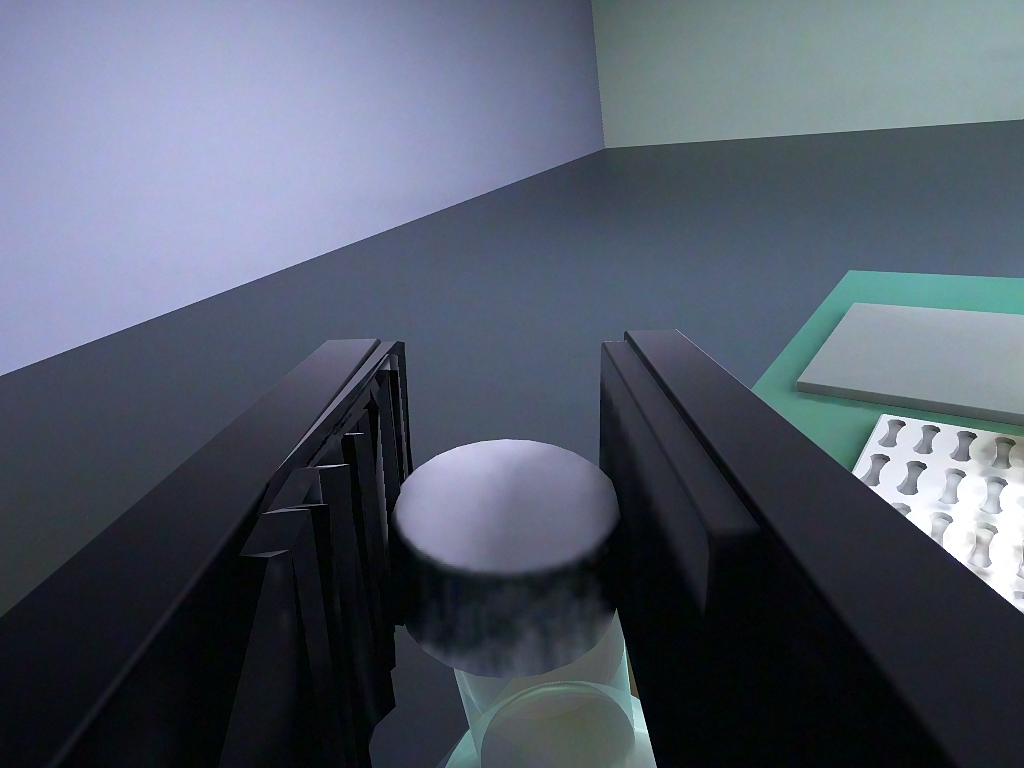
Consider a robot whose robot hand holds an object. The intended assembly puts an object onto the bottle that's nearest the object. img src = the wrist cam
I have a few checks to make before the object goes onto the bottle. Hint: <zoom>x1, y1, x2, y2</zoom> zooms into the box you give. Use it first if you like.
<zoom>310, 398, 680, 768</zoom>
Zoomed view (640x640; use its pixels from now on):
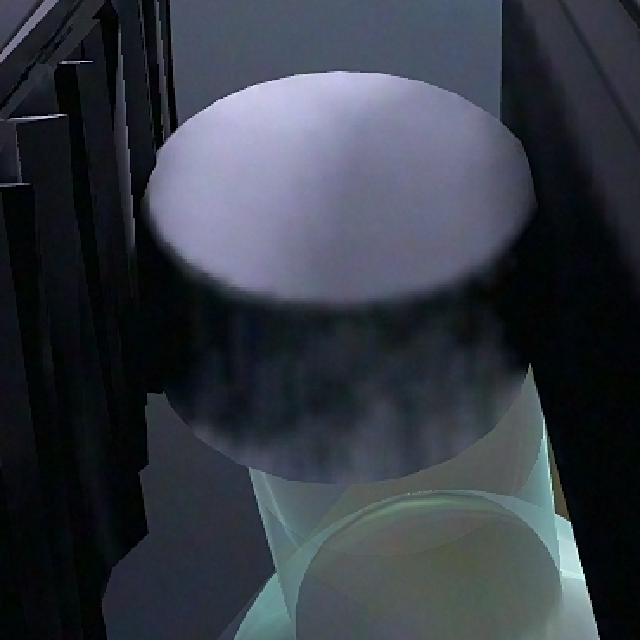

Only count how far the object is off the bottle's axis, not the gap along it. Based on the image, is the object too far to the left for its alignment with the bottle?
Yes

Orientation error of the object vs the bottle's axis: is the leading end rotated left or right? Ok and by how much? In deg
left, 8.0°

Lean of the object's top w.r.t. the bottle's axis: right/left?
right

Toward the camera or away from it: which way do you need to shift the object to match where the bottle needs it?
Away

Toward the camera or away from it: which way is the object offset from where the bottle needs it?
Toward

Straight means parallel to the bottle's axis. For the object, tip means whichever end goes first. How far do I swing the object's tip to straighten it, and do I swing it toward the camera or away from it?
1.6°, toward the camera

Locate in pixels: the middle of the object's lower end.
(343, 339)

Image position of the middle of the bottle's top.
(393, 422)

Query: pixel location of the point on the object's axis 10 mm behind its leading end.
(340, 219)

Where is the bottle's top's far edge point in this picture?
(370, 319)

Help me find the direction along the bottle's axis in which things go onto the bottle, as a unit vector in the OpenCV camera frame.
[0.16, 0.89, 0.43]

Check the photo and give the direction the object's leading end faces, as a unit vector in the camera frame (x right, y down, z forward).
[0.01, 0.90, 0.44]

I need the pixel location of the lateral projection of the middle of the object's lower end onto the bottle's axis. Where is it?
(370, 304)
